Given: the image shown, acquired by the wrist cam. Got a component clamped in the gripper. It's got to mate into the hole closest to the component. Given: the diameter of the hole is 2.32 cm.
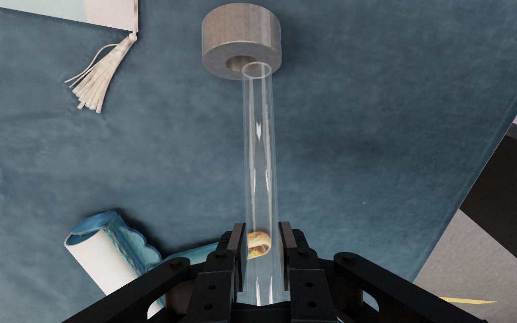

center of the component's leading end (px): (256,69)
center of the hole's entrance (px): (242,64)
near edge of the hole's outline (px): (241,55)
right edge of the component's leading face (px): (271,69)
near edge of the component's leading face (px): (256,61)
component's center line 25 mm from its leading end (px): (257,104)
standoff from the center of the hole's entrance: 0.005 m
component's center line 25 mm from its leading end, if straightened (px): (257,105)
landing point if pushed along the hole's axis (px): (256,62)
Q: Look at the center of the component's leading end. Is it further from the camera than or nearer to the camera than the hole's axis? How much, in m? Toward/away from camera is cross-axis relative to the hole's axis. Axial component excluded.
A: 0.002 m nearer
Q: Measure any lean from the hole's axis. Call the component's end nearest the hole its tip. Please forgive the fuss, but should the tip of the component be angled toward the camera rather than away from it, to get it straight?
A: Yes
